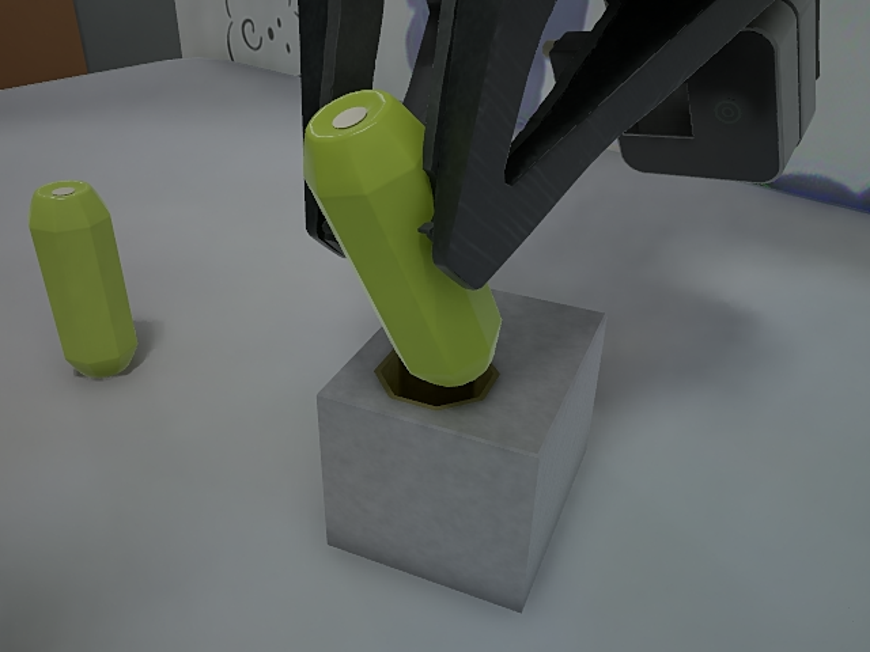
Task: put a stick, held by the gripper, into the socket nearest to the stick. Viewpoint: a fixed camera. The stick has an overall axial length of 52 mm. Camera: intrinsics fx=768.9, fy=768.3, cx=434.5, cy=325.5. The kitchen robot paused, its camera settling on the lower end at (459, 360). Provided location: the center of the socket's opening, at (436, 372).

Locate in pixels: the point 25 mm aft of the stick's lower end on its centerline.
(413, 258)
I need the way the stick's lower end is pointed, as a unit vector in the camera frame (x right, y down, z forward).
[0.32, 0.69, 0.65]
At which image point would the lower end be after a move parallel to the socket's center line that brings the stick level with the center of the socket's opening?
(458, 383)
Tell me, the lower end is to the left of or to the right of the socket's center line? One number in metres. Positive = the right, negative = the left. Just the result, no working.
0.0041
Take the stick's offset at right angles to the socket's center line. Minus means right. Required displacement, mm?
4.1 mm
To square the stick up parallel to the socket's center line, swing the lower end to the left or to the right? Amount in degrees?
19° left
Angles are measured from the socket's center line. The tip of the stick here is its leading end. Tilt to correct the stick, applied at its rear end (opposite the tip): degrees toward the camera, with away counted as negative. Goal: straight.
-13°
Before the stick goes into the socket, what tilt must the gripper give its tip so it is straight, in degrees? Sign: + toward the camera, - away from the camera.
+13°
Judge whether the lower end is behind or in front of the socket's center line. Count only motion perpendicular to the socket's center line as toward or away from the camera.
in front
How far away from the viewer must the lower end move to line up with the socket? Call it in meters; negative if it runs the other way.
0.0033
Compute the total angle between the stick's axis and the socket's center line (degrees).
23
